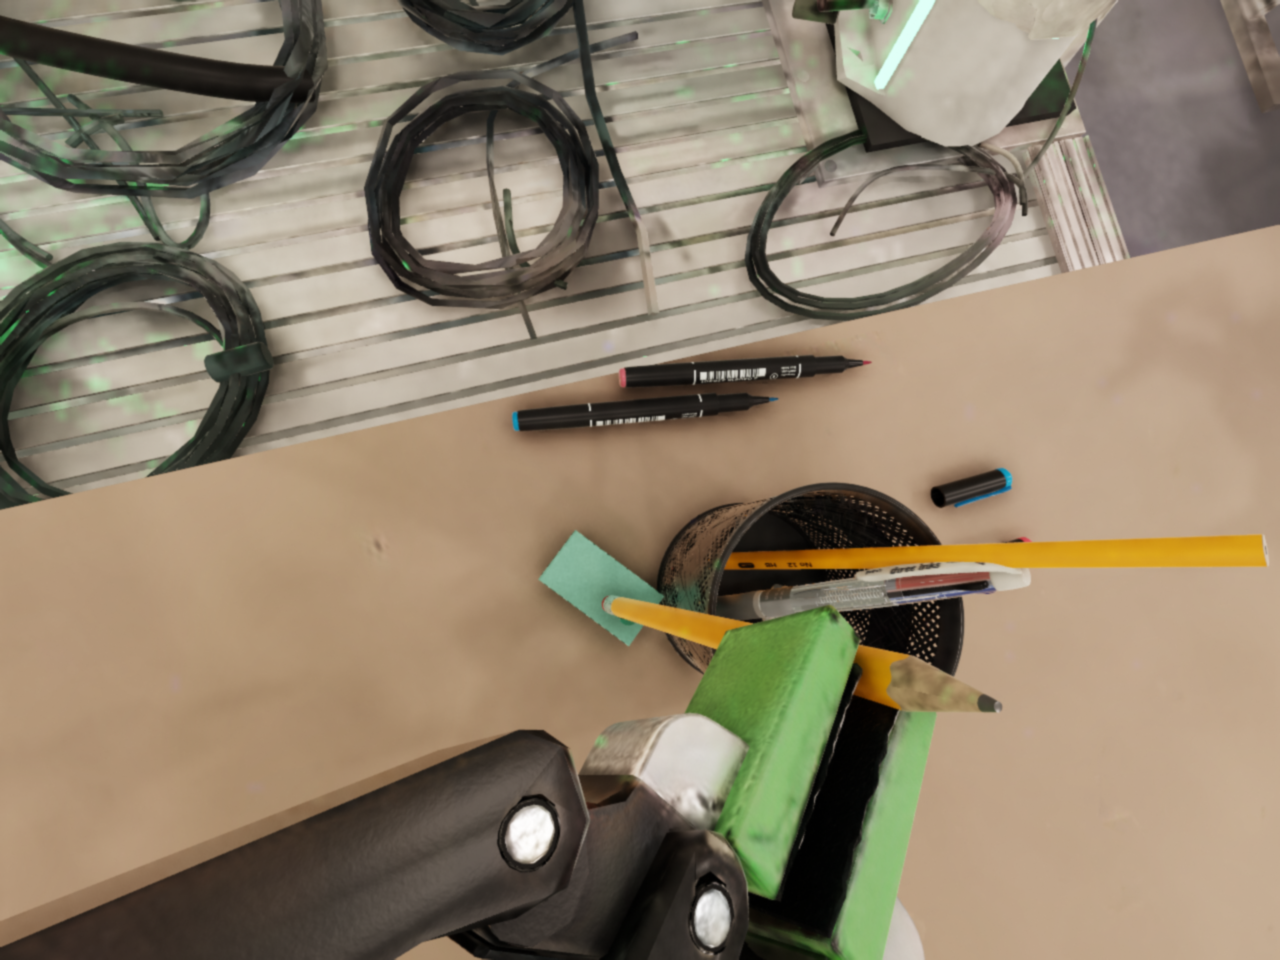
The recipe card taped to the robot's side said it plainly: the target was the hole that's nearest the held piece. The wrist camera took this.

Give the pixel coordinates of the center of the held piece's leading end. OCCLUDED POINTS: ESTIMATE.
(609, 604)
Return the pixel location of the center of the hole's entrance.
(628, 614)
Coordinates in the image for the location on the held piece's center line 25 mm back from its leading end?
(626, 608)
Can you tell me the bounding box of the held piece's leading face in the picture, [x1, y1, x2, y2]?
[601, 595, 617, 612]
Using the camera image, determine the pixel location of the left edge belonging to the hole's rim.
(618, 615)
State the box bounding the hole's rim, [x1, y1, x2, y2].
[618, 604, 639, 625]
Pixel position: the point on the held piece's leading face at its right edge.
(617, 603)
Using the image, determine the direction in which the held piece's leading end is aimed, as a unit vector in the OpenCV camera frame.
[-0.29, 0.13, 0.95]
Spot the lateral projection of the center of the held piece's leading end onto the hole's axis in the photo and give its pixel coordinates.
(629, 615)
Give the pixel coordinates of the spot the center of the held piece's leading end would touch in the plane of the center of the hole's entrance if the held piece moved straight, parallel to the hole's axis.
(608, 603)
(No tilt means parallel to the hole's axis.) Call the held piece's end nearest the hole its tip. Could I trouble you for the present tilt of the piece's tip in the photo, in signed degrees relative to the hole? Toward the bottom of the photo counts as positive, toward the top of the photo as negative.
+2°
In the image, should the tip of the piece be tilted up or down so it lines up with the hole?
up
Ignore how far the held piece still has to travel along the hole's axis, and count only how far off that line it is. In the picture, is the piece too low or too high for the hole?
It's too high in the picture.
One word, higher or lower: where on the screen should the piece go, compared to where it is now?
lower
